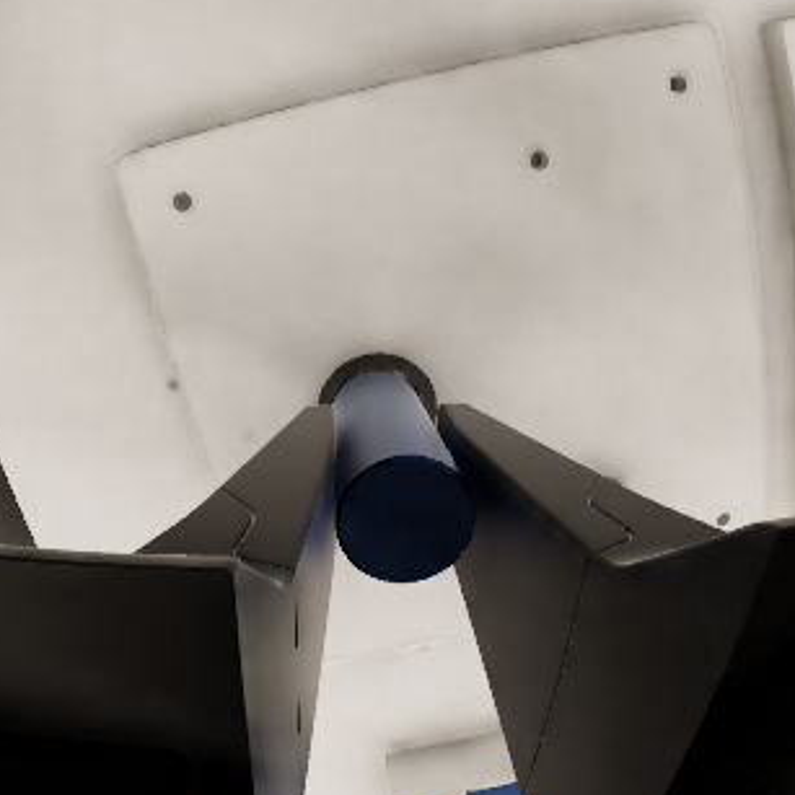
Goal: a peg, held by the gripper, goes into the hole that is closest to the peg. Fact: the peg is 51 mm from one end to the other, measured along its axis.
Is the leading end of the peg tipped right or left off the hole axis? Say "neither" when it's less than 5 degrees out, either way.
neither

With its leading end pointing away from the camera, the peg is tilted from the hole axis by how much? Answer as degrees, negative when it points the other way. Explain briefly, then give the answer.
If it were straight, the peg would be seen about 23° from end-on
It's seen about 16° from end-on
Its tail end leans 23 - 16 = 7° towards the camera, so its leading end points away from the camera
Answer: +7

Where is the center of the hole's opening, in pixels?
(377, 410)

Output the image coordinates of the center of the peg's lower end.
(376, 415)

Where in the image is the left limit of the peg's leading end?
(331, 422)

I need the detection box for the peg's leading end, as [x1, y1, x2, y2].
[331, 370, 421, 457]

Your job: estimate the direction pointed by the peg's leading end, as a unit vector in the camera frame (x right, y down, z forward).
[0.01, -0.09, 1.00]

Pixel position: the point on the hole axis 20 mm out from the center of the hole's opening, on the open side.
(384, 458)

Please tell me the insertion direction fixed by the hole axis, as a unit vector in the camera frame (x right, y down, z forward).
[0.03, -0.23, 0.97]

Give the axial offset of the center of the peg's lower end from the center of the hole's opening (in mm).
2.2

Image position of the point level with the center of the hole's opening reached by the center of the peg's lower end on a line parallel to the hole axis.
(375, 410)
